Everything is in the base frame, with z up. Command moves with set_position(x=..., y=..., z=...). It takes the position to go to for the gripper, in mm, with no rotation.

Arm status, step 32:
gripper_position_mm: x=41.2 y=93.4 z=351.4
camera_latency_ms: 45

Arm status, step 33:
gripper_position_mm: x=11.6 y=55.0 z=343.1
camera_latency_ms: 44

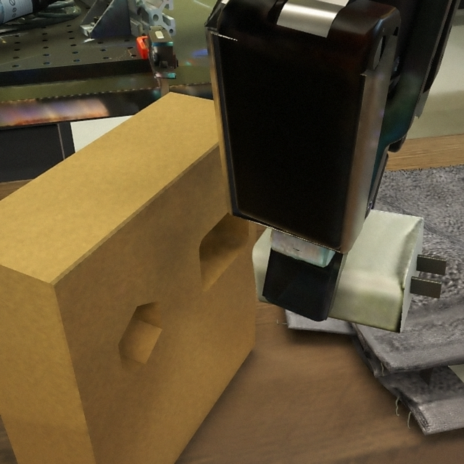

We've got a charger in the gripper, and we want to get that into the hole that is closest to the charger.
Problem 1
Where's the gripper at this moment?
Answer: x=11.6 y=55.0 z=343.1
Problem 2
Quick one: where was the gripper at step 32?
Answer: x=41.2 y=93.4 z=351.4
